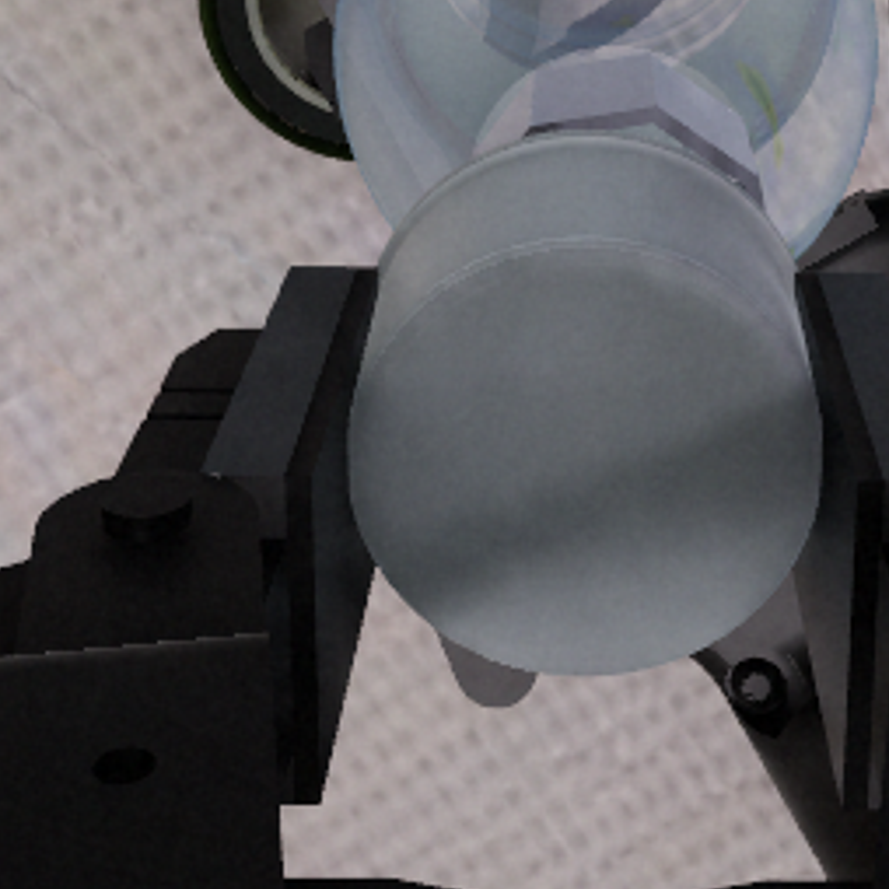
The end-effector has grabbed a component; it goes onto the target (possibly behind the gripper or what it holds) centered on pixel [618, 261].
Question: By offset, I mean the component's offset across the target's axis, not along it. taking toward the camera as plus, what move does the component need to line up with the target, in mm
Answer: +1 mm
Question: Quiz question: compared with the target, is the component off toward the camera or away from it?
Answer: Away from it
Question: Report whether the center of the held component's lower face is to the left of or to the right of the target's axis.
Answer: left
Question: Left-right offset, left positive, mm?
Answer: 3 mm
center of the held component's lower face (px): x=586, y=340
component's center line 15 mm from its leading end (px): x=585, y=427
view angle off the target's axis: 20.4°
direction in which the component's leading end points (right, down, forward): [-0.01, -0.25, 0.97]
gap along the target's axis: 13 mm
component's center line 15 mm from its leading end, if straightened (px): x=586, y=425
